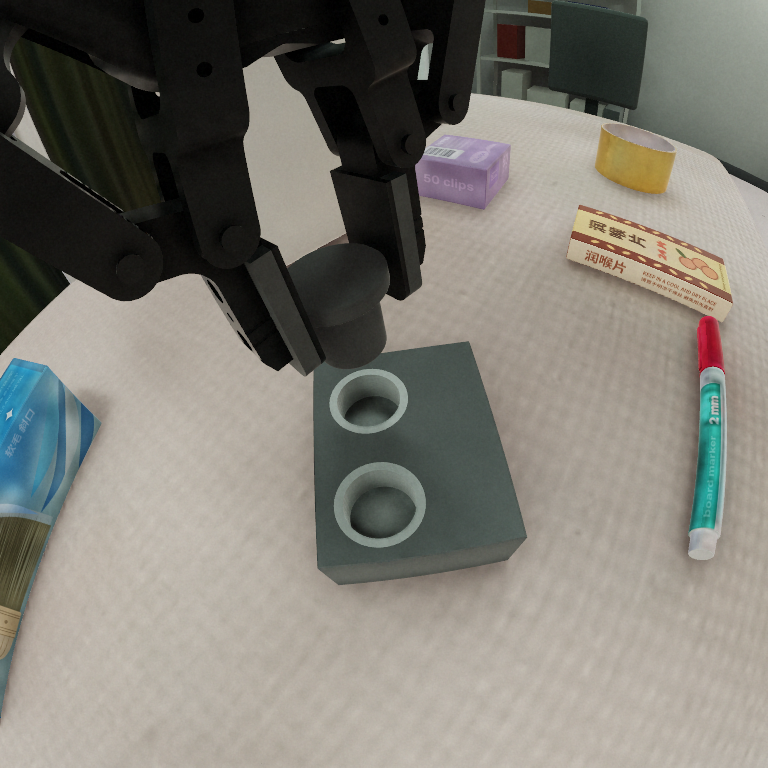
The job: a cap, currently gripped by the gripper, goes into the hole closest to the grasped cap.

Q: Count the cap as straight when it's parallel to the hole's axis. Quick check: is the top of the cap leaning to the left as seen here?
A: Yes.

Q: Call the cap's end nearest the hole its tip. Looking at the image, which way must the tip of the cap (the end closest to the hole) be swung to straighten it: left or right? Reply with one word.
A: left

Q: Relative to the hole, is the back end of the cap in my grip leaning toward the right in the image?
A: No

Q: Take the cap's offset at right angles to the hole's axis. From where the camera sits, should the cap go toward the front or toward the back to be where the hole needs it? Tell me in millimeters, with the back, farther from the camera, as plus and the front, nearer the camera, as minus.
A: +1.7 mm

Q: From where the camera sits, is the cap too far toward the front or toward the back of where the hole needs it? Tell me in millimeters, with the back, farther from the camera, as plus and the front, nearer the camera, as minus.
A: -1.7 mm

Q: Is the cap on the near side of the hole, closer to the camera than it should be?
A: Yes

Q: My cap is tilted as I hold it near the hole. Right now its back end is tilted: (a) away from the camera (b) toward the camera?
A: a

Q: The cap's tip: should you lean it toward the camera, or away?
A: away

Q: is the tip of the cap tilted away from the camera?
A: no

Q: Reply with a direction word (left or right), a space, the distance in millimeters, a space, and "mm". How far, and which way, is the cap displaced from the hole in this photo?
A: left 1.0 mm

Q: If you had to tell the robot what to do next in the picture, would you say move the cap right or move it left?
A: I'd say move it right.
